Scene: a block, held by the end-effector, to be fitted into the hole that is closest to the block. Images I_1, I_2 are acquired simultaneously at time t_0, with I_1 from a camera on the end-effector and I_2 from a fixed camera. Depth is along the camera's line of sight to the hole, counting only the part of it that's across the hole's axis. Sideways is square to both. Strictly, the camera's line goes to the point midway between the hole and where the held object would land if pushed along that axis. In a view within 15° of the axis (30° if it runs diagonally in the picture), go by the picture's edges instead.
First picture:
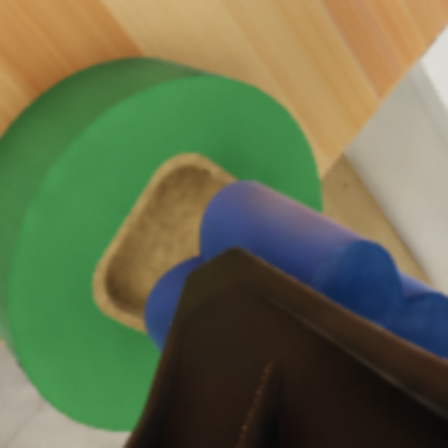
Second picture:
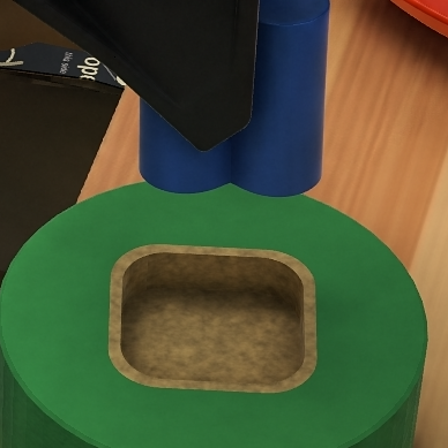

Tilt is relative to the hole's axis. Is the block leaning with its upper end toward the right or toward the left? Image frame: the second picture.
Its upper end is leaning toward the left.
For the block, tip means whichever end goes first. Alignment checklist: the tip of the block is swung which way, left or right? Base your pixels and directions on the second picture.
right
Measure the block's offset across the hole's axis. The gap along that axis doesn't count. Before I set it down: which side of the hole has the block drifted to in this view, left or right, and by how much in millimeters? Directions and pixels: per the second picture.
Right, 1 millimeter
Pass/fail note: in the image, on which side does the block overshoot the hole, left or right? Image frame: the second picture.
Right
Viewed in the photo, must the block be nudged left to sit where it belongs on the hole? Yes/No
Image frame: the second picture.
Yes
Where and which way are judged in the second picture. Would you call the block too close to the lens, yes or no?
No
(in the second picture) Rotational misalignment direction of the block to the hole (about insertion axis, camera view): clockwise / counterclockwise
clockwise
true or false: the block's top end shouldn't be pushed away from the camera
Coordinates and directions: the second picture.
true
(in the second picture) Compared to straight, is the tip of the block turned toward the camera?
Yes
